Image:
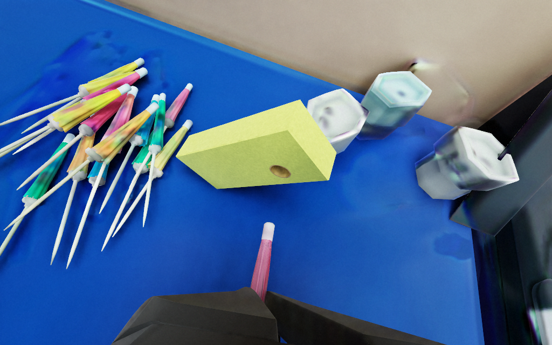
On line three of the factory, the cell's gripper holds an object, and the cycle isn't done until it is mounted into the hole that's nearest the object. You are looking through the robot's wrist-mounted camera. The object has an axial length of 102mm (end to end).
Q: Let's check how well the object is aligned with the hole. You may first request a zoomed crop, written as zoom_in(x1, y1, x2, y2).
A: zoom_in(190, 140, 380, 330)
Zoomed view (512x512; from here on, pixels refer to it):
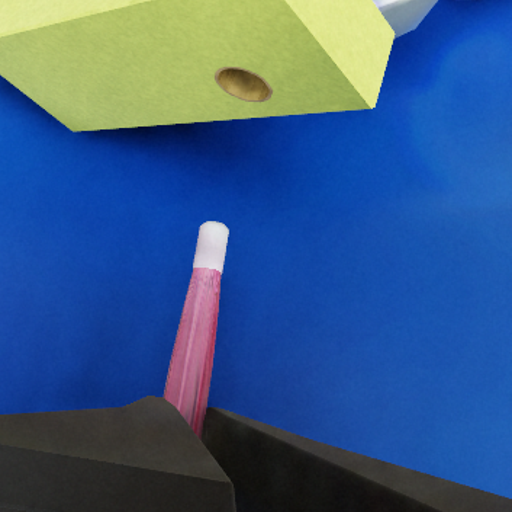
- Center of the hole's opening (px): x=243, y=84
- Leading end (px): x=215, y=223
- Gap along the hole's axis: 29.1 mm
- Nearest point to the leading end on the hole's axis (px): x=190, y=219
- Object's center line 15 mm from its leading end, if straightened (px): x=184, y=307
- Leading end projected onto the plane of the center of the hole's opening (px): x=266, y=86

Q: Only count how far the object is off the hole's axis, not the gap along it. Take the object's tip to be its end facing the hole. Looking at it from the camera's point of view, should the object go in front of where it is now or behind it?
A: behind

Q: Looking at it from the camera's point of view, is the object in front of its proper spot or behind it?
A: front

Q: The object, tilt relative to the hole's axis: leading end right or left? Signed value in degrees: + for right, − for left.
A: -10.2

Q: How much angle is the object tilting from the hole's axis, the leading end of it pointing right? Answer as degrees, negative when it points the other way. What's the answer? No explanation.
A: -10.2

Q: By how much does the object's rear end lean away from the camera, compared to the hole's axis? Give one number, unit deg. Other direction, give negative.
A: +1.8

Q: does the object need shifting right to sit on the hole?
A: no

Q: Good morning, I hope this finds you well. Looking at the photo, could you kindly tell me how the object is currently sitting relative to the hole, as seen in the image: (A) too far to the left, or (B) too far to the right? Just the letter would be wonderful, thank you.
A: B
